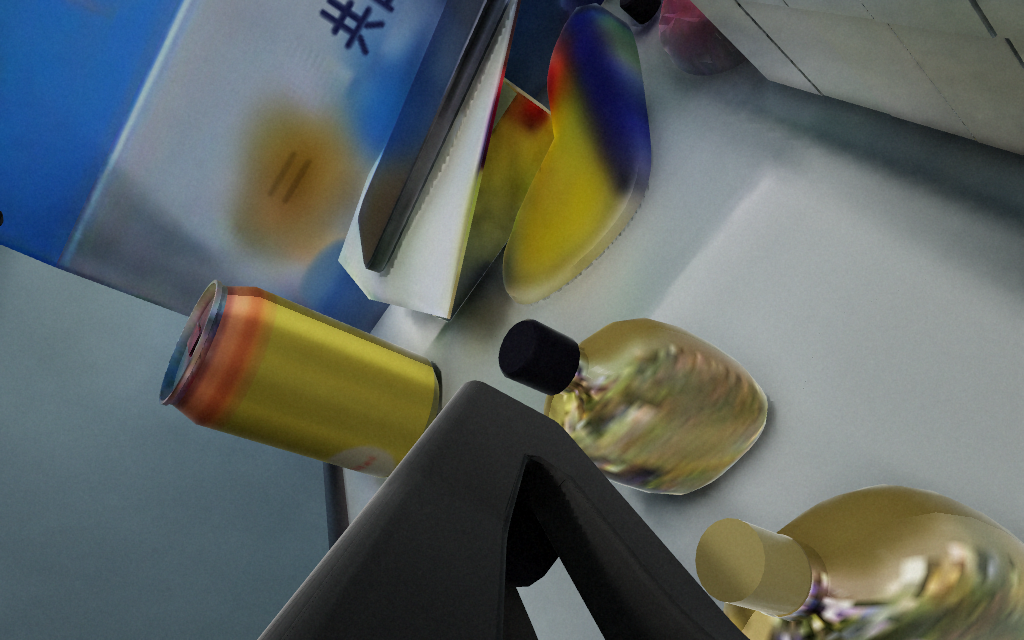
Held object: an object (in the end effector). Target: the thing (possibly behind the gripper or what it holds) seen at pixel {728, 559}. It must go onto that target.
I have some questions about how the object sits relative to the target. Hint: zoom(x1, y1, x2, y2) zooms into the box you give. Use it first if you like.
zoom(410, 210, 840, 640)
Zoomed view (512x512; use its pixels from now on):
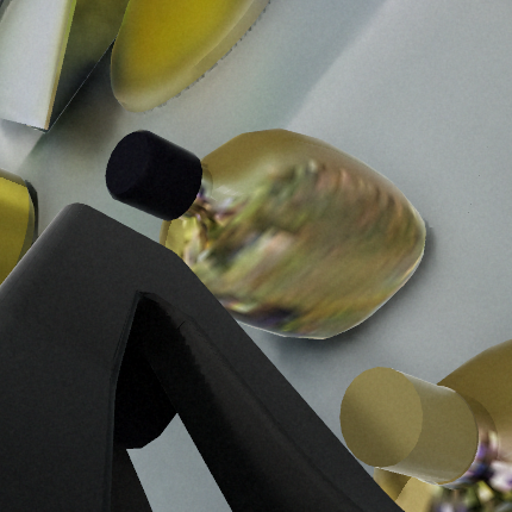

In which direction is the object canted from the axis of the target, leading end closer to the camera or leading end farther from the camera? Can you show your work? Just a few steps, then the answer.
Leading end at (153, 376)
10 mm back along its center line: (73, 342)
If it were straight, that would be at (76, 354)
The difference has a component of 7.3 px farther from the camera
At about 5.54 px/mm, that's 7.3 / 5.54 = 1.3 mm
Its rear end leans asin(1.3 / 10) = 7° that way, so its leading end points closer to the camera
Answer: Closer

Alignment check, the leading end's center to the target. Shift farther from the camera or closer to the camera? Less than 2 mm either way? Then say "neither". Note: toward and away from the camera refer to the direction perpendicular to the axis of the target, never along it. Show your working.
Leading end at (153, 376), target at (379, 415)
Gap along the axis ≈ 30.2 mm
Pushed straight on, it lands at (336, 430)
Its miss has a component of 39.0 px farther from the camera
Scale that way ≈ 6.98 px/mm
Offset = 39.0 / 6.98 = 5.6 mm
Answer: Closer
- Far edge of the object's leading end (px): (119, 366)
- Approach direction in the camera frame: [0.77, 0.38, 0.51]
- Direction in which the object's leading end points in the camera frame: [0.81, 0.46, 0.37]
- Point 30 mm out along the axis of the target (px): (196, 357)
